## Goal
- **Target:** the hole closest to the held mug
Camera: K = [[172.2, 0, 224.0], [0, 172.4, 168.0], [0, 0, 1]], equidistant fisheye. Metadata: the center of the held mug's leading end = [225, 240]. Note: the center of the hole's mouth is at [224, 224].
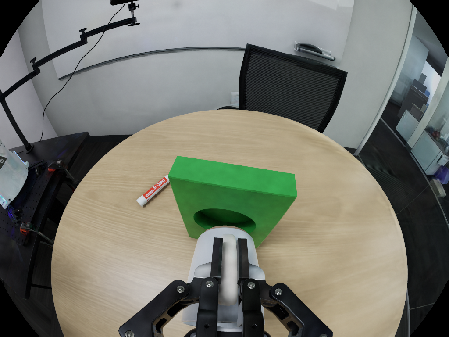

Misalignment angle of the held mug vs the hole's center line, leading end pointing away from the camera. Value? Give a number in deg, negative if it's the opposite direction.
17
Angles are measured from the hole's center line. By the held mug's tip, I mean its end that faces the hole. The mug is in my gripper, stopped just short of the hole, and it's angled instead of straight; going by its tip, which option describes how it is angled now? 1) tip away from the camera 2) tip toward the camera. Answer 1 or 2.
1
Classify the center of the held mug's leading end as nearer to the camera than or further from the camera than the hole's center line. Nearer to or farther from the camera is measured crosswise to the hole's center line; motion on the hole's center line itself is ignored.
Further
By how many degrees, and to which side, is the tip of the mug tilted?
6° to the left
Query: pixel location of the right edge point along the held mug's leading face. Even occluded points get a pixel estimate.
[249, 241]
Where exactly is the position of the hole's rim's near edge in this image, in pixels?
[226, 209]
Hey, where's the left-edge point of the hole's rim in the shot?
[193, 218]
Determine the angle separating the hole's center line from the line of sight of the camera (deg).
67
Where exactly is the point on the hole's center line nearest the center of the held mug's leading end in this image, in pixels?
[222, 232]
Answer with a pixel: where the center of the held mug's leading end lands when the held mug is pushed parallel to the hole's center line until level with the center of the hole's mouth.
[227, 232]
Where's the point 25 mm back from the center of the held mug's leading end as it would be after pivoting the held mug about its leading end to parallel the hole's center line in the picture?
[222, 256]
